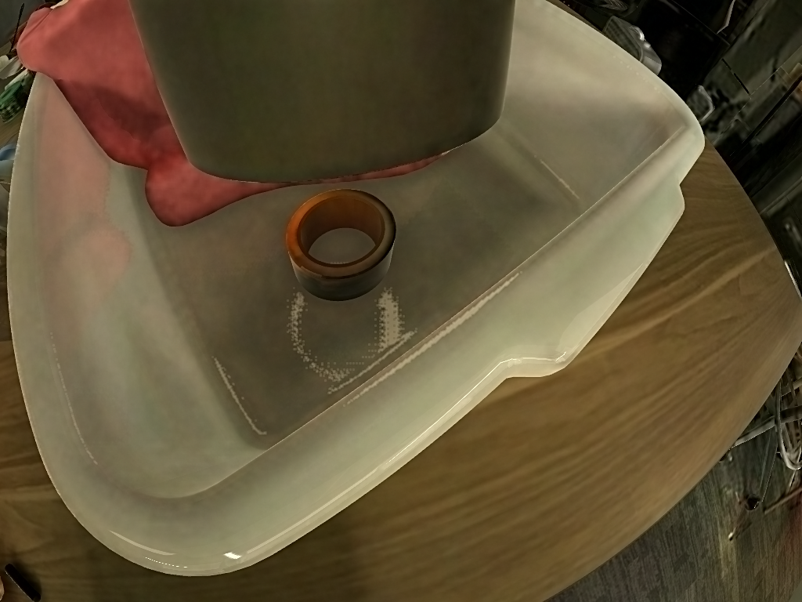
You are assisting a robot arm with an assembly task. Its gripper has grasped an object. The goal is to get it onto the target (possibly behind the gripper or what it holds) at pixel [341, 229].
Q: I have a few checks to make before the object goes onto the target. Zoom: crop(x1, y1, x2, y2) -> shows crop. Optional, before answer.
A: crop(60, 0, 520, 460)
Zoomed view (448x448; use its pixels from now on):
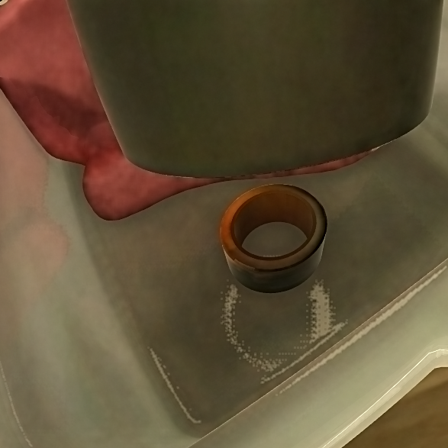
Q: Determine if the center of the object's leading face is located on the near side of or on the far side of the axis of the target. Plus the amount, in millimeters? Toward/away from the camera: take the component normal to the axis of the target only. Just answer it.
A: 0.4 mm to the near side
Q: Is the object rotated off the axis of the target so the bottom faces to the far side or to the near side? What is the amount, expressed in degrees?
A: 13° to the near side
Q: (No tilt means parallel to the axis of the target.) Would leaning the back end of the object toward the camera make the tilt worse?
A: No
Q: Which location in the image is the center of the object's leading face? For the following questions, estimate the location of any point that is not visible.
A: (270, 90)
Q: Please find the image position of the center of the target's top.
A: (273, 223)
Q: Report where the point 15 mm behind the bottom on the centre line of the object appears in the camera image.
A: (263, 40)
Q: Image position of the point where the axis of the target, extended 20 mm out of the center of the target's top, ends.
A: (272, 194)
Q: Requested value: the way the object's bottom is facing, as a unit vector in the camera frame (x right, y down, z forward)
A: [0.04, 0.58, 0.82]
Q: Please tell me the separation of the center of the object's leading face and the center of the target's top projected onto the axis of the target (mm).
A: 66.9
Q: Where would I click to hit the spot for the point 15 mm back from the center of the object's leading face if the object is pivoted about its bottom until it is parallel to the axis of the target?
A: (270, 43)
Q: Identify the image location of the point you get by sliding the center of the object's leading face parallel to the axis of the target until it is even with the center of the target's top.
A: (273, 224)
